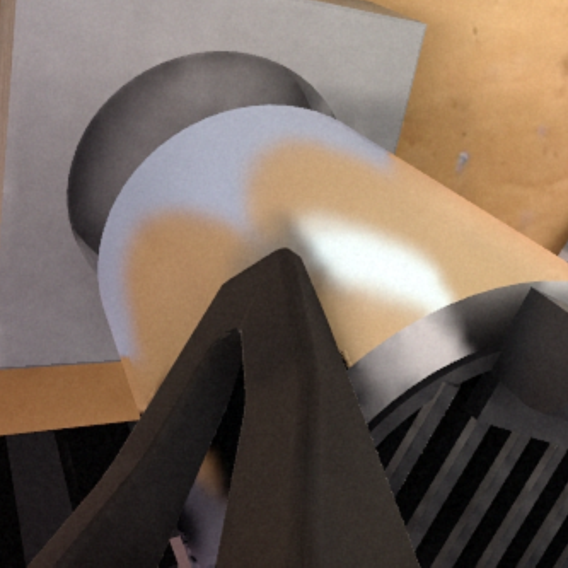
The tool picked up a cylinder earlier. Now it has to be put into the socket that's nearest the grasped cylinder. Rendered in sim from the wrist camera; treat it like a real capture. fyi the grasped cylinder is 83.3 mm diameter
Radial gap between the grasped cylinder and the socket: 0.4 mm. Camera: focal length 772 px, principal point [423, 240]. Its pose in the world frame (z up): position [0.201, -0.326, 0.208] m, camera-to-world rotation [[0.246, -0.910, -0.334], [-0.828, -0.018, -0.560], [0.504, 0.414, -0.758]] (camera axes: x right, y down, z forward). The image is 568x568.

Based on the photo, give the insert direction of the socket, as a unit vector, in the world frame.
[0.00, 0.00, -1.00]
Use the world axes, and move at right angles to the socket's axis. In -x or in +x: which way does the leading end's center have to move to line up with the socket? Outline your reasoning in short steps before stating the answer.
Move right ≈ -0.4 mm, along [0.28, -0.96, 0.00]
Move down in the image ≈ -5.2 mm, along [-0.96, -0.28, 0.00]
x: -0.4 × 0.28 + -5.2 × -0.96 = 4.9 mm
=> +x
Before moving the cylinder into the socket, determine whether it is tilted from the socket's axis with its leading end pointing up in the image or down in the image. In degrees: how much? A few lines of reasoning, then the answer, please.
Leading end at [265, 258]
50 mm back along its center line: [337, 347]
If it were straight, that would be at [345, 357]
The difference has a component of 11.6 px up in the image
At about 3.73 px/mm, that's 11.6 / 3.73 = 3.1 mm
Its rear end leans asin(3.1 / 50) = 4° that way, so its leading end points down in the image
=> down, 4 degrees
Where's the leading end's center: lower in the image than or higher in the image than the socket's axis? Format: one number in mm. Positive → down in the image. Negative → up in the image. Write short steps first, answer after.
Leading end at [265, 258], socket at [220, 192]
Gap along the axis ≈ 35.8 mm
Pushed straight in, it lands at [223, 207]
Its miss has a component of 15.8 px down in the image
Scale that way ≈ 3.03 px/mm
Offset = 15.8 / 3.03 = 5.2 mm
=> 5.2
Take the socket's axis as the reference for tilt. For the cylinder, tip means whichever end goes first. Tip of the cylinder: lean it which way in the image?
Left
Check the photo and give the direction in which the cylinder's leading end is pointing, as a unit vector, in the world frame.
[-0.05, -0.05, -1.00]
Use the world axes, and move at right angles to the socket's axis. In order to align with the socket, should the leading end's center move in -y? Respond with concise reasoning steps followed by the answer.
Move right ≈ -0.4 mm, along [0.28, -0.96, 0.00]
Move down in the image ≈ -5.2 mm, along [-0.96, -0.28, 0.00]
y: -0.4 × -0.96 + -5.2 × -0.28 = 1.8 mm
=> no
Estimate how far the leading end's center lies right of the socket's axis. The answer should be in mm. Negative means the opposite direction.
0.4
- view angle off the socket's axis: 28 degrees
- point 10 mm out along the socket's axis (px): [230, 204]
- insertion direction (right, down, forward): [-0.50, -0.41, 0.76]
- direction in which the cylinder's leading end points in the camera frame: [-0.48, -0.37, 0.80]
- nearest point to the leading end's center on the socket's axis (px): [261, 241]
